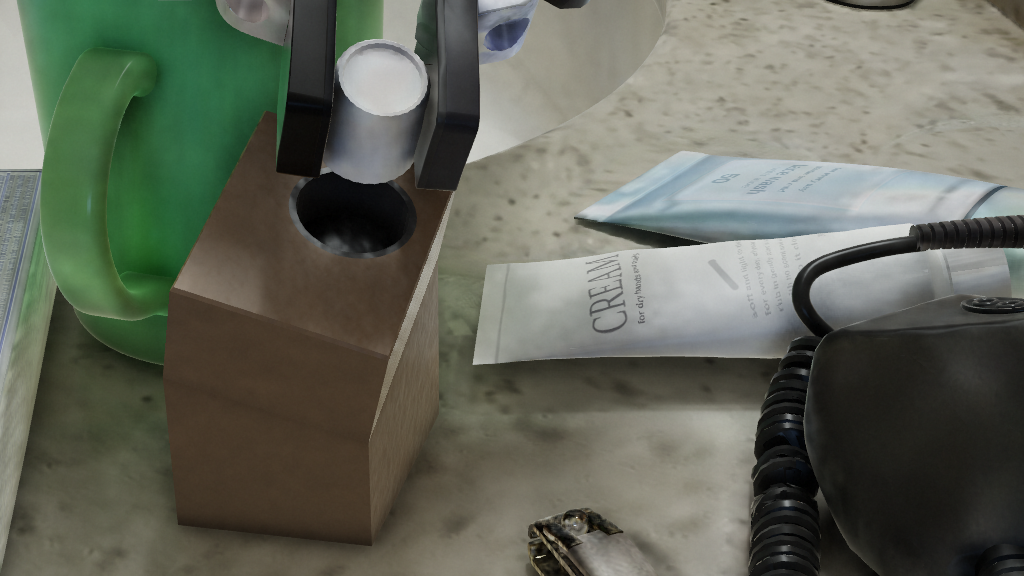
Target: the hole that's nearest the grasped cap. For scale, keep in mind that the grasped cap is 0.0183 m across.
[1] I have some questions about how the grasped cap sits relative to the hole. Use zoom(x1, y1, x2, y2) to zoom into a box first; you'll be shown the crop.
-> zoom(130, 0, 520, 390)
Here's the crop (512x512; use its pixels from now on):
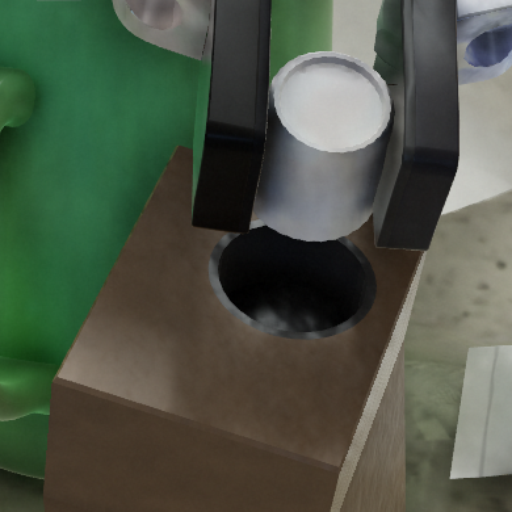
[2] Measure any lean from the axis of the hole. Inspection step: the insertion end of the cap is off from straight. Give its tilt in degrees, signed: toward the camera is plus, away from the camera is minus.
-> -15.6°
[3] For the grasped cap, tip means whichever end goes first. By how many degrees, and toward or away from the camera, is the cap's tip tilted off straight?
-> 15.6 degrees, away from the camera.
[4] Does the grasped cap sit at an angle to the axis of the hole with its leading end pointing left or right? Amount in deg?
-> left, 2.3°
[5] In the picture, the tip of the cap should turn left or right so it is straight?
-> right
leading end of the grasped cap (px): (309, 181)
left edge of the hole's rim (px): (218, 262)
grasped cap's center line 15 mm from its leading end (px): (326, 120)
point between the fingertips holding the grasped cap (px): (320, 200)
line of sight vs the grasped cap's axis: 30.9°
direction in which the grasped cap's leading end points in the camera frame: [-0.22, 0.41, 0.88]
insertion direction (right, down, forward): [-0.21, 0.65, 0.74]
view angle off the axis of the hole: 43.9°
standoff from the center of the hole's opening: 18.1 mm
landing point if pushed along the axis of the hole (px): (290, 277)
